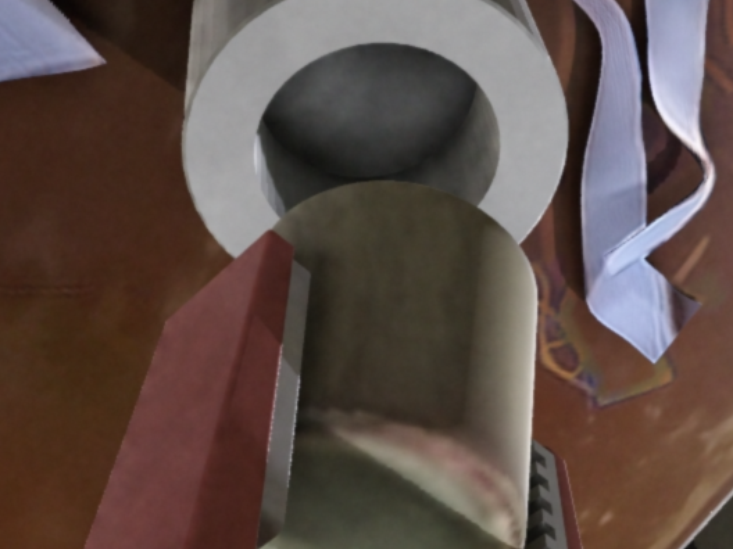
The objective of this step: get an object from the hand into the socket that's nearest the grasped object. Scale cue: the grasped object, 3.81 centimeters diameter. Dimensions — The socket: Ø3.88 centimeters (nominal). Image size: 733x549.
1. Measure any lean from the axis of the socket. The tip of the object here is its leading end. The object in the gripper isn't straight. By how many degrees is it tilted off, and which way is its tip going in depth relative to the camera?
4°, tip toward the camera
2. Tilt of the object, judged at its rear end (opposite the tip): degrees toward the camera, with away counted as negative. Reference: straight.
-4°
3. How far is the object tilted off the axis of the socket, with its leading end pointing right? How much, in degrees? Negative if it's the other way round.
13
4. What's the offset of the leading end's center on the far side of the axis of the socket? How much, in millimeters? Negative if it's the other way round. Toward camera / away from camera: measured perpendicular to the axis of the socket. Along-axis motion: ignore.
0
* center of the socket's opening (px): [378, 154]
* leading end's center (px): [396, 286]
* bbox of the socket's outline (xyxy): [253, 42, 499, 255]
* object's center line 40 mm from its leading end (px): [354, 525]
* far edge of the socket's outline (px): [394, 253]
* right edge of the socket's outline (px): [500, 135]
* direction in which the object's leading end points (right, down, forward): [0.10, -0.65, 0.75]
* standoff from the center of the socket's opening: 34 mm
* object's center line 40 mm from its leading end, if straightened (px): [431, 504]
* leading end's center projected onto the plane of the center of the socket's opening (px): [375, 156]
